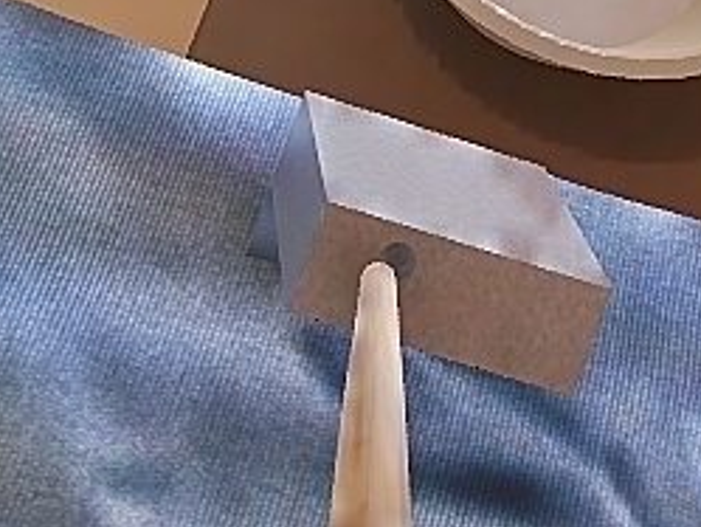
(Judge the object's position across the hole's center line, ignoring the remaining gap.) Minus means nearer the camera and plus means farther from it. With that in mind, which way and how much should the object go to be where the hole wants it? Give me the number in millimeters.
+1.3 mm
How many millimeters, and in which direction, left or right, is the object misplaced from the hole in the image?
3.8 mm, left
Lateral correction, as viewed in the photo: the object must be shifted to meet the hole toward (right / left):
Right
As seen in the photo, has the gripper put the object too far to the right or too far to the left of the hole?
It has put it too far to the left.
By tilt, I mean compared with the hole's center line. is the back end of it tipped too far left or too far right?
left
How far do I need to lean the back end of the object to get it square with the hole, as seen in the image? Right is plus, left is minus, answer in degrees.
2°
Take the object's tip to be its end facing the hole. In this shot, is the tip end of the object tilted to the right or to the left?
It's tilted to the right.
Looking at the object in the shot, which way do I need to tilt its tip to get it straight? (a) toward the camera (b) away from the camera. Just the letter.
a
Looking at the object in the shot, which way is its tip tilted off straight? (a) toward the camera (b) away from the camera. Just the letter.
b
